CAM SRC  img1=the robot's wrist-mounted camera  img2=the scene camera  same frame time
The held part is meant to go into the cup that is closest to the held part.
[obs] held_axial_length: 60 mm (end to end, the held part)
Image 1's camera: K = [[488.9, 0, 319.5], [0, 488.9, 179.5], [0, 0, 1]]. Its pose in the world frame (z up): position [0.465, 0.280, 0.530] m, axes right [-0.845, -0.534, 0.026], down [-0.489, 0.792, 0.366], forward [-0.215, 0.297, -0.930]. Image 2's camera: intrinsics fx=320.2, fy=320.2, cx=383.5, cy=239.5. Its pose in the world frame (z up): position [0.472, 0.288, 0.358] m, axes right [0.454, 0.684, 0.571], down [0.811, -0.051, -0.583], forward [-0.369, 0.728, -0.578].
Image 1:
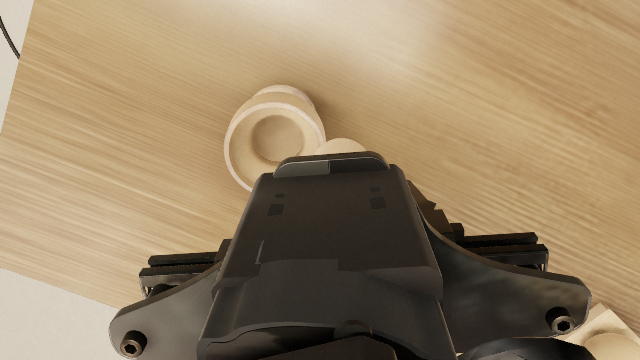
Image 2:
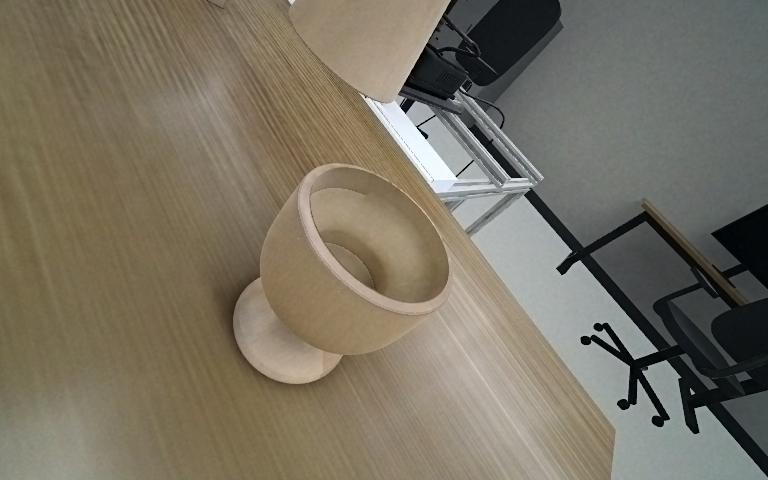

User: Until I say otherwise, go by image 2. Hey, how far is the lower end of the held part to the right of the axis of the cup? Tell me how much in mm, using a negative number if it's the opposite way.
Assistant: -29.5

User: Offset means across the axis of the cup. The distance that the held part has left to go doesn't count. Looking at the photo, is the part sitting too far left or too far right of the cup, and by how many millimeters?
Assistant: Too far left, 29.5 mm

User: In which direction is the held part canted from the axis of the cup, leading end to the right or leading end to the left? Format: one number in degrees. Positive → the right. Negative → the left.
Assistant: -4

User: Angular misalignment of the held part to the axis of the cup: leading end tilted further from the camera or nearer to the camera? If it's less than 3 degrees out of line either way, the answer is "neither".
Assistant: neither

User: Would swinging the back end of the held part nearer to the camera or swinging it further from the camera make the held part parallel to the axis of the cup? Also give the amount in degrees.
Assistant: 0 degrees

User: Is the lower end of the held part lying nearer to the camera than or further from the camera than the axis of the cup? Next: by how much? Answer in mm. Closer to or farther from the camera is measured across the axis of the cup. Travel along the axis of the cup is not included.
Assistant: Further, 2.4 mm

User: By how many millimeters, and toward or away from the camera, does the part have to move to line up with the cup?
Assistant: 2.4 mm toward the camera.
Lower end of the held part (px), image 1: (341, 166)
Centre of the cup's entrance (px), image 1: (274, 152)
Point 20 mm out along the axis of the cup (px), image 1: (271, 166)
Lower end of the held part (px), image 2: (346, 56)
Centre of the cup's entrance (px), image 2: (385, 229)
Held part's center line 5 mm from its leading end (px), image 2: (361, 34)
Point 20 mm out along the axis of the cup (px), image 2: (437, 174)
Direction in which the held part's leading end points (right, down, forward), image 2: [-0.63, 0.54, 0.56]
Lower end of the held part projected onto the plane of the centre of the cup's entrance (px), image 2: (293, 153)
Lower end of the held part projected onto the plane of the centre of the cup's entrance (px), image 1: (337, 147)

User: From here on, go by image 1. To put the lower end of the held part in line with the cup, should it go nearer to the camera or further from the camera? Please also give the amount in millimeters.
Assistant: Further, 2.4 mm

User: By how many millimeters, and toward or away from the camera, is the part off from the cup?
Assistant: 2.4 mm toward the camera.
